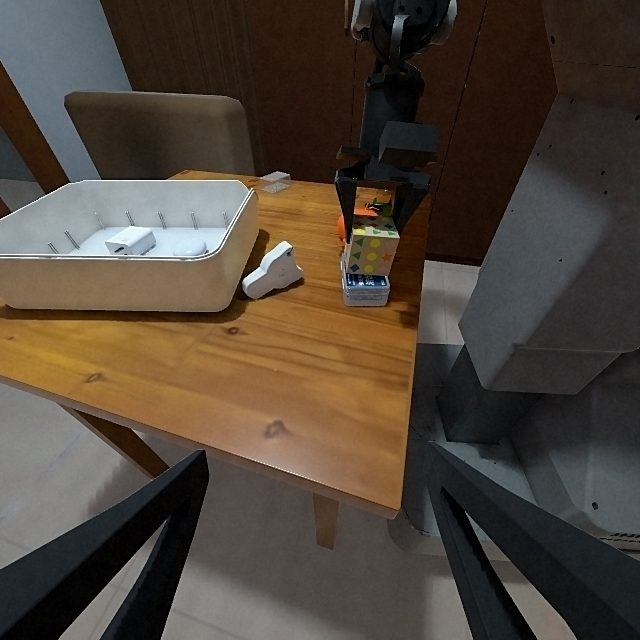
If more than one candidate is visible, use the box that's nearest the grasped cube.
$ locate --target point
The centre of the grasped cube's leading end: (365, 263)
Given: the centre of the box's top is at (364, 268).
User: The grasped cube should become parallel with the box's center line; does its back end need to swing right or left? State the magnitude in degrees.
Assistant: 5° left
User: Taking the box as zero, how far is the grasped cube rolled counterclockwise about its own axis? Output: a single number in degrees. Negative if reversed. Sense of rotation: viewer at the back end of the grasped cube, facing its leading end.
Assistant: 0
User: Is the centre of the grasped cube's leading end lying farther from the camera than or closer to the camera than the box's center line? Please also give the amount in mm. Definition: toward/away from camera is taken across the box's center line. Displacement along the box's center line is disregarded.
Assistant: Hard to tell from this view: probably between 4 mm closer and 7 mm farther. I'd look again from closer, or from another side.
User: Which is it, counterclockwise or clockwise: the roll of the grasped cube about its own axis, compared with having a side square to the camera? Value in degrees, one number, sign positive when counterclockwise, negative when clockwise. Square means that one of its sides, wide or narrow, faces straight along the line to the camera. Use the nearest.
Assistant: 13
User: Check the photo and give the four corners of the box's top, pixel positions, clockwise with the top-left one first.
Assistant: (341, 251), (380, 251), (391, 288), (345, 288)
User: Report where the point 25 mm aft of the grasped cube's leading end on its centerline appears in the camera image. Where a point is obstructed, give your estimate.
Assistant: (368, 246)
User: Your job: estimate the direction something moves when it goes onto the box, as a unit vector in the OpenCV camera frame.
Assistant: [0.01, 0.72, 0.69]
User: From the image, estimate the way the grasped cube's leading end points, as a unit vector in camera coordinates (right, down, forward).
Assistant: [-0.08, 0.71, 0.70]
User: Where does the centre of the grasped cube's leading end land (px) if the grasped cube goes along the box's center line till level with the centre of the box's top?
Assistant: (364, 268)
